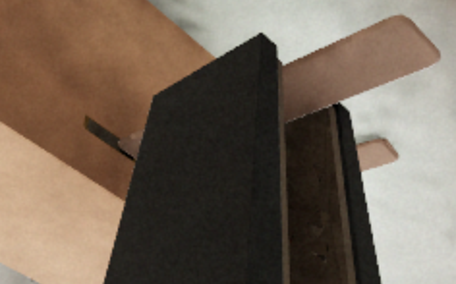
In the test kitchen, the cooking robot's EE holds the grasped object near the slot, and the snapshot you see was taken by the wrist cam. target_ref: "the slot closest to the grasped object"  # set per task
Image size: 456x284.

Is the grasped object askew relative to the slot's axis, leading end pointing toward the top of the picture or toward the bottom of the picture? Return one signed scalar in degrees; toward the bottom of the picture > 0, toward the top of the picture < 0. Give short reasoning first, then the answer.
Leading end at (135, 158)
50 mm back along its center line: (337, 74)
If it were straight, that would be at (335, 61)
The difference has a component of 12.4 px toward the bottom of the picture
At about 6.23 px/mm, that's 12.4 / 6.23 = 2.0 mm
Its tail end leans asin(2.0 / 50) = 2° that way, so its leading end points toward the top of the picture
Final answer: -2
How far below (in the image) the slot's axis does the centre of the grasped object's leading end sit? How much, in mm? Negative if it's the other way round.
5.5
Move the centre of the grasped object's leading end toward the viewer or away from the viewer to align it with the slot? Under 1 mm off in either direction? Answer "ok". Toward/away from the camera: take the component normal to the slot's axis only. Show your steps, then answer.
Leading end at (135, 158), slot at (112, 140)
Gap along the axis ≈ 2.2 mm
Pushed straight in, it lands at (129, 161)
Its miss has a component of 6.5 px away from the viewer
Scale that way ≈ 3.46 px/mm
Offset = 6.5 / 3.46 = 1.9 mm
Final answer: Toward
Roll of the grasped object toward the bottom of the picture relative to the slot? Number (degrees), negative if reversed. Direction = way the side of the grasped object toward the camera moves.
1
